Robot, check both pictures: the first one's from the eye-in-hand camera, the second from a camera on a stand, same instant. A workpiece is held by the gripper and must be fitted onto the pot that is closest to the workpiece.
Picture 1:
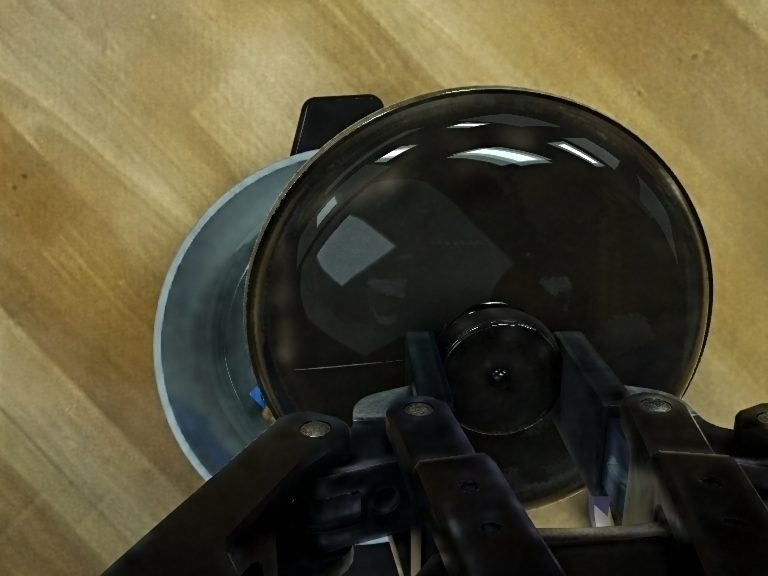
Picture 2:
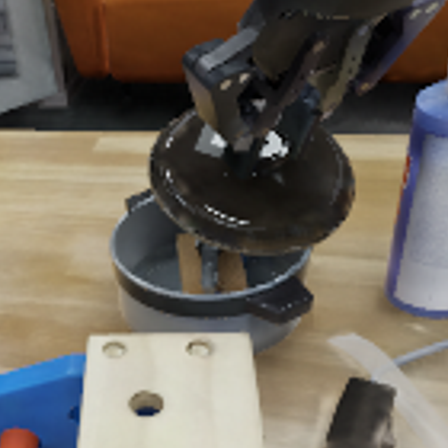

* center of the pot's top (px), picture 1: (353, 344)
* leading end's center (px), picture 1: (476, 321)
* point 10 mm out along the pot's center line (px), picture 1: (352, 345)
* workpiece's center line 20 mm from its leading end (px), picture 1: (489, 355)
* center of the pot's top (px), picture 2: (207, 235)
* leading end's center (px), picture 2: (247, 175)
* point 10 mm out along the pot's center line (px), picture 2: (206, 222)
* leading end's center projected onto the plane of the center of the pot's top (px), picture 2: (246, 211)
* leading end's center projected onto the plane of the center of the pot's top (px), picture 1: (464, 320)

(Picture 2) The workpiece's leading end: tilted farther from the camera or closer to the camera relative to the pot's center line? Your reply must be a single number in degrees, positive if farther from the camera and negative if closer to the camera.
19

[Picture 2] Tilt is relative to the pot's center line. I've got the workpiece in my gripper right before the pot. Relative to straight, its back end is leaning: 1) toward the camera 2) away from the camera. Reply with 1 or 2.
1

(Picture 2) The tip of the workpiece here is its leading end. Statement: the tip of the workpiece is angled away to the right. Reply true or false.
false

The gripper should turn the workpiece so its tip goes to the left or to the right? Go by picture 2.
So the tip goes to the right.

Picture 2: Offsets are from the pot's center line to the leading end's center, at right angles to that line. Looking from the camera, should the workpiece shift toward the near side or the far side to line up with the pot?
Near side

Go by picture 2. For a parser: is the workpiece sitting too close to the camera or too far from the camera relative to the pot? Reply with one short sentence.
It is too far from the camera.

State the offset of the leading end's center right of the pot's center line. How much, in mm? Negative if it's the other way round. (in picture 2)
24.0

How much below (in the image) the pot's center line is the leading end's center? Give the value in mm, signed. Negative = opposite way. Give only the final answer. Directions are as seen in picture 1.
-7.3

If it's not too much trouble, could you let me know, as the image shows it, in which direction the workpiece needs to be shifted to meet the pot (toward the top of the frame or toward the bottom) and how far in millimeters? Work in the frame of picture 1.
Toward the bottom of the frame, 7.3 mm
